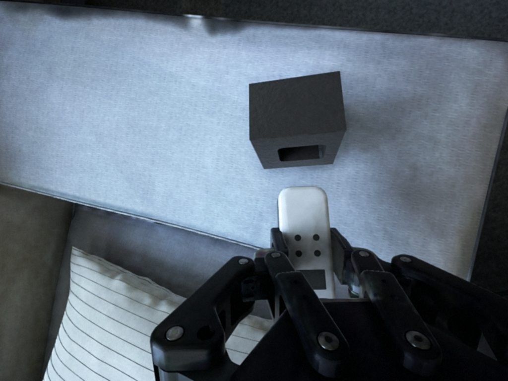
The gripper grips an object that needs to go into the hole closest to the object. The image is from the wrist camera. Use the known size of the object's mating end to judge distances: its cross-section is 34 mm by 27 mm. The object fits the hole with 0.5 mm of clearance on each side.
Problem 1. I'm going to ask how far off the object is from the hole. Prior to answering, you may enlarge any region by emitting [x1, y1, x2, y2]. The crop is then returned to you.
[150, 90, 370, 310]
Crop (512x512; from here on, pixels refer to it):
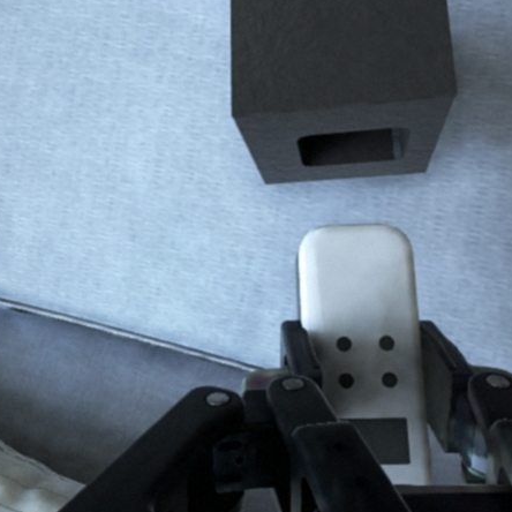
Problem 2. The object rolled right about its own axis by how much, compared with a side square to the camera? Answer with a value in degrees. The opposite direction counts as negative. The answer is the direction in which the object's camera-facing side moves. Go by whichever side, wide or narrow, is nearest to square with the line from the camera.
+11
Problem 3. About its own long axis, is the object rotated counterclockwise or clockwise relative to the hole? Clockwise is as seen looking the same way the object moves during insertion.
clockwise
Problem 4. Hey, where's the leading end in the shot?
(348, 231)
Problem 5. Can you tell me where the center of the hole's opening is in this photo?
(352, 148)
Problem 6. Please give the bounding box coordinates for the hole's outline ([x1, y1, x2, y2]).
[295, 125, 412, 167]
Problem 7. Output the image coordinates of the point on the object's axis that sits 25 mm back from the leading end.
(353, 309)
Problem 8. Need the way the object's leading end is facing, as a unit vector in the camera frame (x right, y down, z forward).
[-0.02, -0.98, 0.22]
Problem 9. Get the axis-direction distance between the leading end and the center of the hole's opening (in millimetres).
27.5
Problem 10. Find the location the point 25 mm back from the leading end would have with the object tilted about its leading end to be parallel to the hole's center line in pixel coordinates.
(353, 309)
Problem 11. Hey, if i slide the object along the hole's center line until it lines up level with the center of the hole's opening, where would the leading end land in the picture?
(343, 151)
